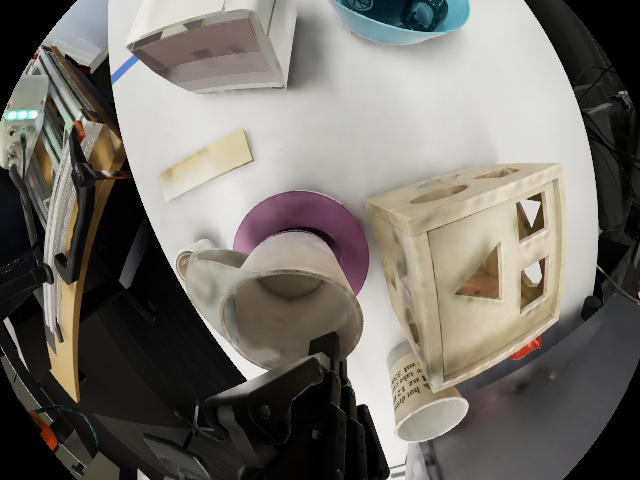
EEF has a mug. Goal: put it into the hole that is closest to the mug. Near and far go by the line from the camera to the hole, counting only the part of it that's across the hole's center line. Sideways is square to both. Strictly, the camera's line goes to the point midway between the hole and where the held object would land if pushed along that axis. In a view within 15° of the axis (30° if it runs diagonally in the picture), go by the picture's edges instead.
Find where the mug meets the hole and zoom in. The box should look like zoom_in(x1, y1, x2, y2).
zoom_in(230, 180, 390, 340)
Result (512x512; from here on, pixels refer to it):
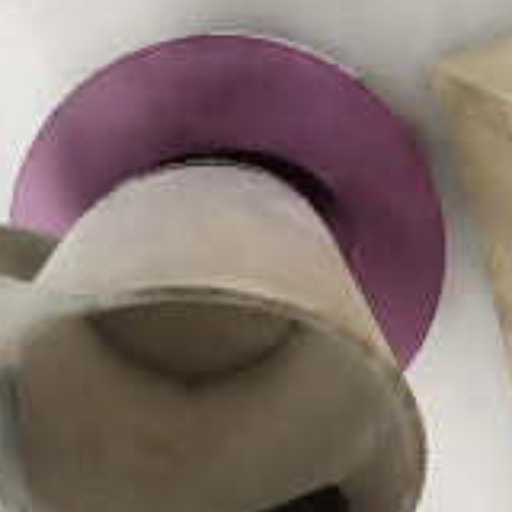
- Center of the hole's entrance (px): (220, 264)
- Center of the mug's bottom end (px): (196, 275)
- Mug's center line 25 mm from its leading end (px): (196, 306)
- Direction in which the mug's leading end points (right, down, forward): [-0.12, -0.24, 0.96]
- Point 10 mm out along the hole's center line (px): (216, 274)
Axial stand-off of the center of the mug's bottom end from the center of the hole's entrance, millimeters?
Can't tell exactly from this far: roughly 3 to 28 mm. A closer look would settle it.
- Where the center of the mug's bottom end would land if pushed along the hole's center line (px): (201, 263)
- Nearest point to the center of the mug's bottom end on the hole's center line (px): (216, 276)
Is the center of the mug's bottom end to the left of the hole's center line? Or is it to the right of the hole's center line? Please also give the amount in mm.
5.8 mm left
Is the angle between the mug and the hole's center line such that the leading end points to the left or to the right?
Left
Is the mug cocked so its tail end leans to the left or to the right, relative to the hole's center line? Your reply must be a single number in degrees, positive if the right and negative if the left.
8
